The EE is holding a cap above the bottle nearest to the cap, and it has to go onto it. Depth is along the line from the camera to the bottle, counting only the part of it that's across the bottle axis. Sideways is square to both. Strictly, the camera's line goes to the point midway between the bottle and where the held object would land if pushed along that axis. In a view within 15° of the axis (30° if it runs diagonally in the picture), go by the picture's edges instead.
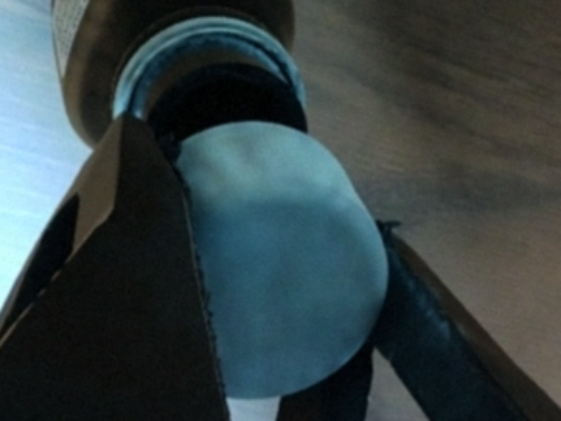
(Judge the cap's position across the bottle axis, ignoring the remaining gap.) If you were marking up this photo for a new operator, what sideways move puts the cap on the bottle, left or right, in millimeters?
Right, 3 mm
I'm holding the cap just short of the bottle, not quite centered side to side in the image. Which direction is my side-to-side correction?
Rightward.
